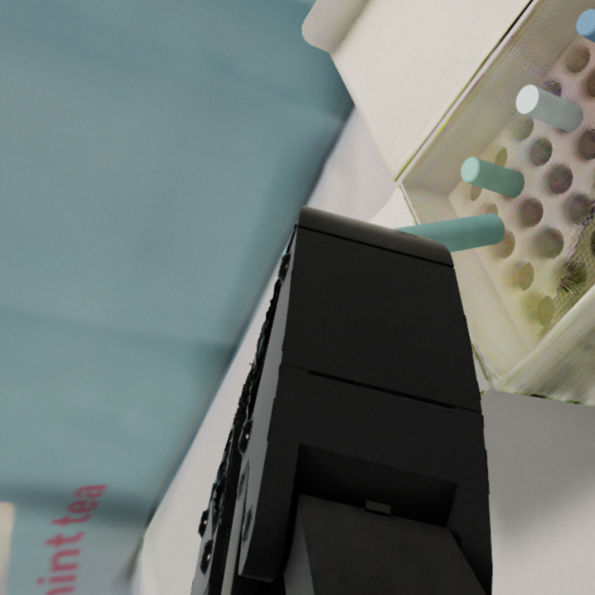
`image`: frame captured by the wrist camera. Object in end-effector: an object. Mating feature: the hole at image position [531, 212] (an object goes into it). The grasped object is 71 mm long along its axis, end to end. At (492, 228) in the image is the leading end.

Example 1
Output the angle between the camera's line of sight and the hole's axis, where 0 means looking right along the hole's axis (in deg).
45°
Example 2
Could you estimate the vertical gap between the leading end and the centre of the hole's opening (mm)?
15.2 mm
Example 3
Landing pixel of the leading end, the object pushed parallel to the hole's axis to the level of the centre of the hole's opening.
(530, 240)
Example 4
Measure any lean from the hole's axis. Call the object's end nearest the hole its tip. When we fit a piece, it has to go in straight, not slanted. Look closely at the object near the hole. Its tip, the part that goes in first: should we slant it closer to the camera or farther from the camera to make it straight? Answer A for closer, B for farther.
A
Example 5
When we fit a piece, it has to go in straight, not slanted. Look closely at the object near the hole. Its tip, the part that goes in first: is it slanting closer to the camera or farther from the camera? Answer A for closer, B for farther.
B
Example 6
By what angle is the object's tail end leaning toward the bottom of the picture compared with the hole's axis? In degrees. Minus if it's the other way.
16
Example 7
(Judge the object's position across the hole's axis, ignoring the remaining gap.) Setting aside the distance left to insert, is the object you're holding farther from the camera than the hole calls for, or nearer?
Nearer
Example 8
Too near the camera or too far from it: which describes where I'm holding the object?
Too near the camera.
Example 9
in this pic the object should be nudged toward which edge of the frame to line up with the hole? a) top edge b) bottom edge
a
